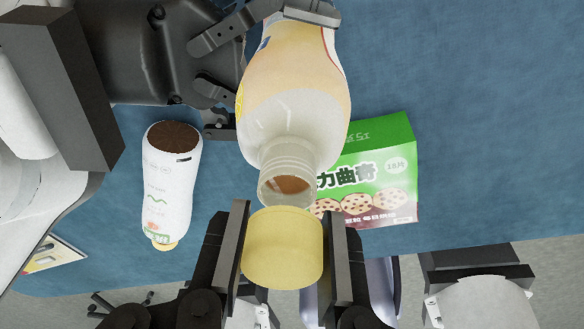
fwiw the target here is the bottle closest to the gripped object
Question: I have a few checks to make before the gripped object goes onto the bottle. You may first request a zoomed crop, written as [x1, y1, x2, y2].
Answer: [230, 120, 410, 300]
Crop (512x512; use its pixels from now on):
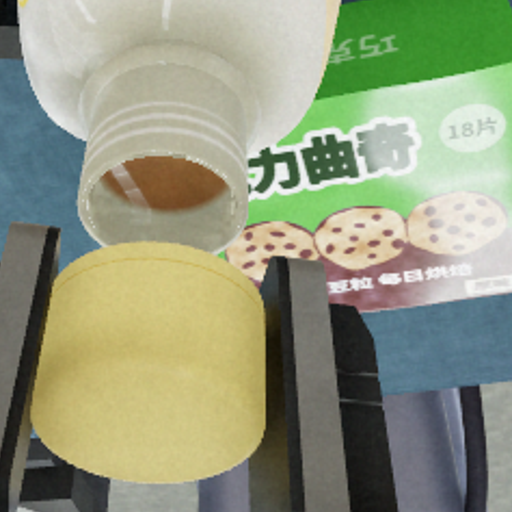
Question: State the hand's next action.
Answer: Move the gripped object 5.0 mm nearer to the camera. Then slide it straight on.
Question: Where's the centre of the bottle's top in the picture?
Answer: [162, 211]
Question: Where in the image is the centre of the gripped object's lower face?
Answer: [156, 310]
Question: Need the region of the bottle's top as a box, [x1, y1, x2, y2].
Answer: [77, 150, 247, 265]
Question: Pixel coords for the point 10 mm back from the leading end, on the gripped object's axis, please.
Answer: [151, 372]
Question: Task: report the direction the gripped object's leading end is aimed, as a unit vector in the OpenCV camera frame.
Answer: [0.05, -0.68, 0.73]
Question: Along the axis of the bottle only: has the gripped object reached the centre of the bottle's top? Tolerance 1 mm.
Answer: no
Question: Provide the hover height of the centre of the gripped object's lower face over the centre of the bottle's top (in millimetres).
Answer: 14.4
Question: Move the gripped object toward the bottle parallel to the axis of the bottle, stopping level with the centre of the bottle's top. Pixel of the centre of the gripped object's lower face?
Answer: [161, 232]
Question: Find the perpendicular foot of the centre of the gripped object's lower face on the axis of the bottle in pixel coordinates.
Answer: [157, 289]
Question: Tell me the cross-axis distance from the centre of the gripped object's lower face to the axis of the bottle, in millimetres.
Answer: 5.0
